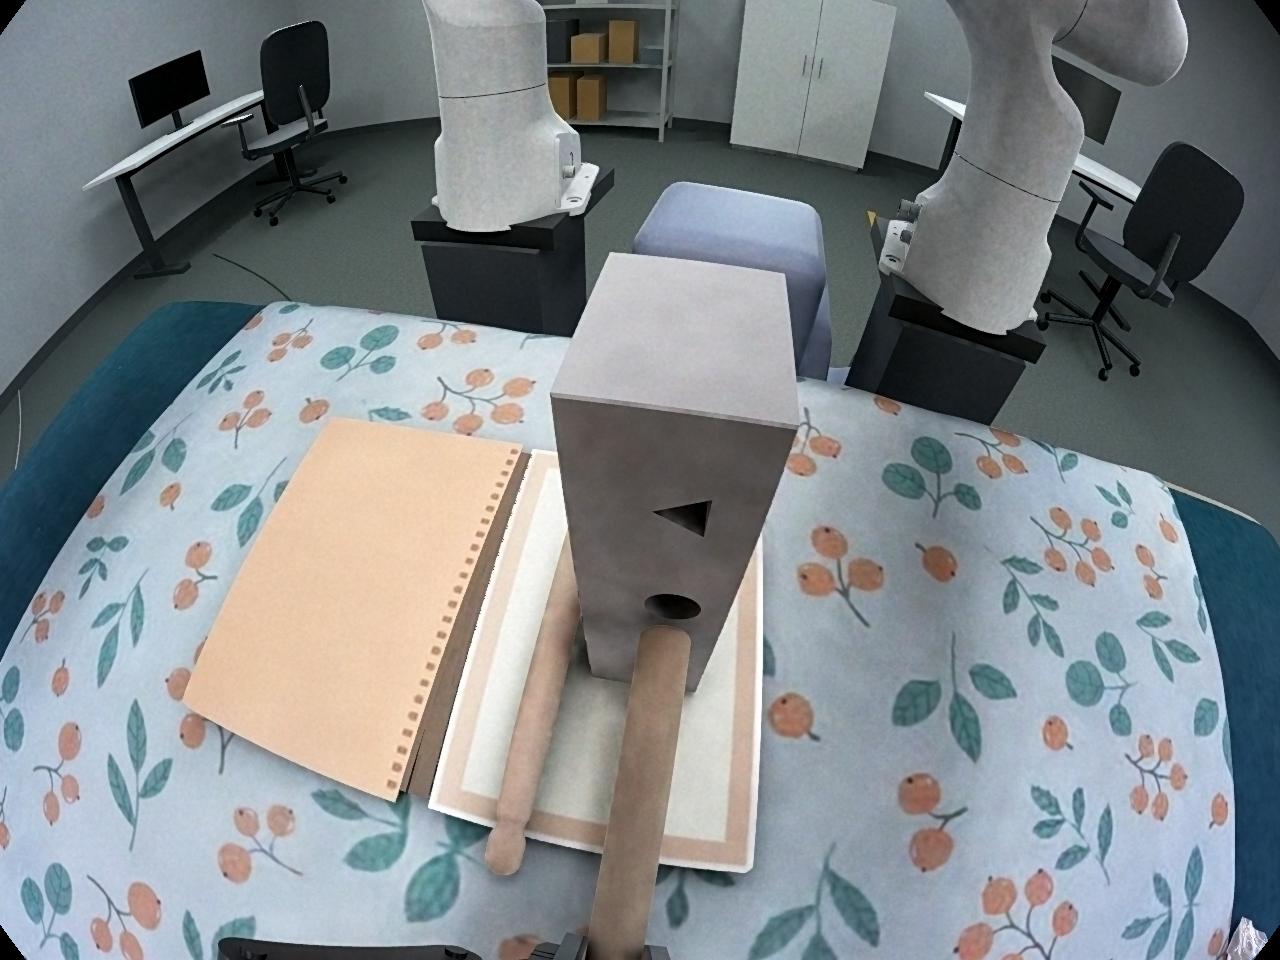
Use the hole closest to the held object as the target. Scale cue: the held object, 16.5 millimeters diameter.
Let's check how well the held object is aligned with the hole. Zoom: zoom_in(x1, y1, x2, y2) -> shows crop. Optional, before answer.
zoom_in(530, 550, 850, 870)
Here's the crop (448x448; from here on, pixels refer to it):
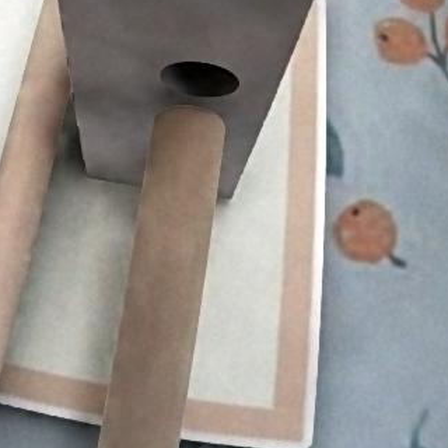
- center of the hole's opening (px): (199, 80)
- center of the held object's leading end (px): (191, 108)
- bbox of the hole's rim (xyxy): [160, 61, 239, 97]
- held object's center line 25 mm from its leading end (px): (175, 213)
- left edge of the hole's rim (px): (159, 74)
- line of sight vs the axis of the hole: 64°
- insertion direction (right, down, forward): [0.15, -0.77, 0.62]
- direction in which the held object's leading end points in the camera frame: [0.15, -0.84, 0.53]
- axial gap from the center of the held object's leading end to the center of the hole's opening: 2.6 mm
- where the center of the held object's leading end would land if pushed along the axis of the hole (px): (193, 98)
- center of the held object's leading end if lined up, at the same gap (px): (198, 90)
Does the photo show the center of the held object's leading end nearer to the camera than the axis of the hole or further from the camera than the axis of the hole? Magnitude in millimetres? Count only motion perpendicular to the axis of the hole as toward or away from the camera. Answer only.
10.2 mm further
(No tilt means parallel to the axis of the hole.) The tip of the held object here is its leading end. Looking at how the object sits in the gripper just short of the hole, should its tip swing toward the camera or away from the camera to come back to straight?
Its tip should swing 7° away from the camera.
